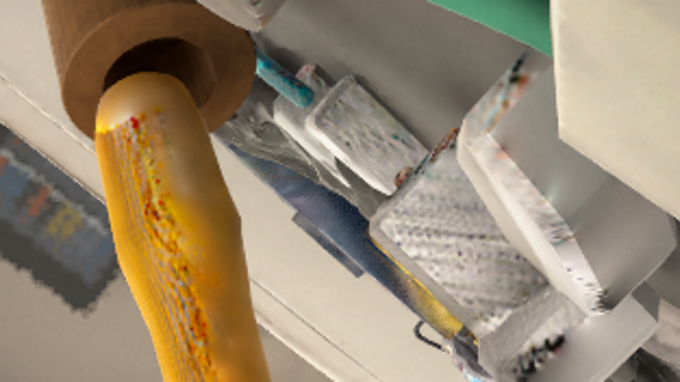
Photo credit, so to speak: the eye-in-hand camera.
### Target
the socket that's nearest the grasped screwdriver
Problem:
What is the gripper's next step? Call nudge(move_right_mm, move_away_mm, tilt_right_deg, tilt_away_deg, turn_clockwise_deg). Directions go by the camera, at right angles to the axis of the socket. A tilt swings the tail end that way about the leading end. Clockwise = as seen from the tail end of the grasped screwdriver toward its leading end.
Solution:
nudge(4.3, 0.4, 0, -2, 0)

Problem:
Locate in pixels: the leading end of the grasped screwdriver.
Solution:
(140, 95)

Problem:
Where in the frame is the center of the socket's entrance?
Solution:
(161, 84)

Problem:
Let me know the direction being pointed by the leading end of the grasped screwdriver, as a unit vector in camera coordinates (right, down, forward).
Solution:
[-0.23, -0.87, 0.43]

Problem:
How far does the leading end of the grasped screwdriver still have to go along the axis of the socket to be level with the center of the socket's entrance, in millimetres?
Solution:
2 mm

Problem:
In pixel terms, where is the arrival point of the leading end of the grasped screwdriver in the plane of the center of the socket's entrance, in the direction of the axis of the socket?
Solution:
(138, 89)

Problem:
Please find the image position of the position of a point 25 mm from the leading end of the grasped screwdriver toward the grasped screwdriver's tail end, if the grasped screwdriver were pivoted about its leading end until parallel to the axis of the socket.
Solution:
(168, 196)
